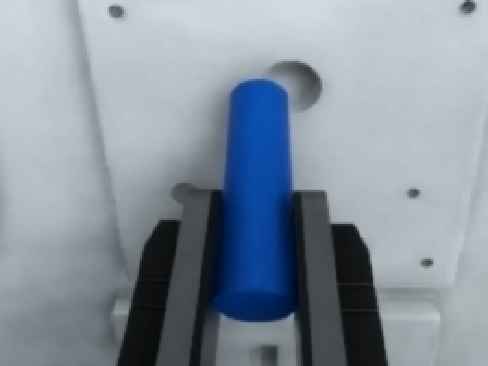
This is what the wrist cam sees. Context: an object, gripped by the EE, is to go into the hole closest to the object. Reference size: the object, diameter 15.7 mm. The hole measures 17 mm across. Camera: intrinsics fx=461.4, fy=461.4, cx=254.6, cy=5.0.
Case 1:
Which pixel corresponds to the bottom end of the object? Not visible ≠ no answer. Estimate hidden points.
[258, 98]
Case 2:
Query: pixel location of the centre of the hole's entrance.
[289, 88]
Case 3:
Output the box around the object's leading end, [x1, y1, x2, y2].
[229, 78, 288, 117]
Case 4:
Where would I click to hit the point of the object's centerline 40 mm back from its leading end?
[256, 255]
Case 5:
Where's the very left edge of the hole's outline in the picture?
[258, 89]
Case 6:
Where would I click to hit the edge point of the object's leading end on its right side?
[288, 98]
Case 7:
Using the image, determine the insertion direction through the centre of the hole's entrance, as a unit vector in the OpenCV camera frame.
[0.03, -0.37, 0.93]
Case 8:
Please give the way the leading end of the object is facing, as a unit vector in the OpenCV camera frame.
[0.02, -0.62, 0.79]
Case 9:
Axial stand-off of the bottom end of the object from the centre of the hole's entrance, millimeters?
5.5 mm
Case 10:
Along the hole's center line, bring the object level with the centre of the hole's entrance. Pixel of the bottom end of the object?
[259, 87]
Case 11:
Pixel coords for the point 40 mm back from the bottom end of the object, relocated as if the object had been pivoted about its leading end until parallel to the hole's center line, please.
[255, 219]
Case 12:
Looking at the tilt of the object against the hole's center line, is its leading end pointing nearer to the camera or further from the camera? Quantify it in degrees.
Nearer, 16 deg
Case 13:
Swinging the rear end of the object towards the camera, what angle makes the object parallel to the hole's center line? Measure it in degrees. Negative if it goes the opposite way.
16
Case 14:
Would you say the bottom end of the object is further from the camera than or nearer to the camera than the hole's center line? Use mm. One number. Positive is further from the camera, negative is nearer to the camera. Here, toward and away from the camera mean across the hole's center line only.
-0.6
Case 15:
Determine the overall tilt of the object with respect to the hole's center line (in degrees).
16 deg
